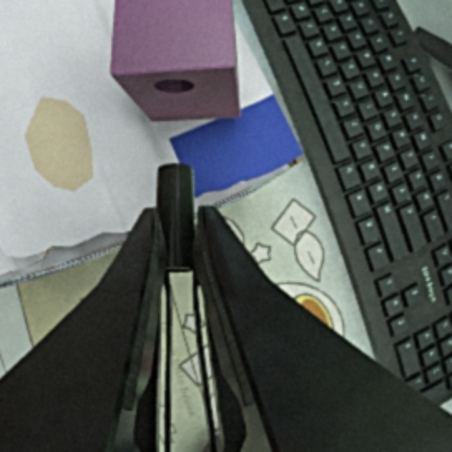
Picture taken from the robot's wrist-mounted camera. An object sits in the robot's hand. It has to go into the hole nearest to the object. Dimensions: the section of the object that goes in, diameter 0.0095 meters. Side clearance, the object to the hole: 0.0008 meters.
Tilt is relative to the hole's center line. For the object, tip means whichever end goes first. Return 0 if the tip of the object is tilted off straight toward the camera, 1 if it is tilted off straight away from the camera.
1

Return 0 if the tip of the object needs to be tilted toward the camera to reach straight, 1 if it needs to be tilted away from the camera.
0

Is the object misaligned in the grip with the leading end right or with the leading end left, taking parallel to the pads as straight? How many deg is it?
Right, 3°

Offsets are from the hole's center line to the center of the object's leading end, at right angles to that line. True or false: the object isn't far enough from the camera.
True

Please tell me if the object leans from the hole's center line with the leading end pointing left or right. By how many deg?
0°
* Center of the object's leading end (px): [175, 169]
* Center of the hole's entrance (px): [174, 86]
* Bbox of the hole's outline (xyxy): [154, 79, 194, 92]
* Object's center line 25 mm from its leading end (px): [175, 268]
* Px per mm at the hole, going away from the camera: 1.2
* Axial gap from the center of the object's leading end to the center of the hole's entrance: 23.6 mm
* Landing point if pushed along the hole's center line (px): [174, 80]
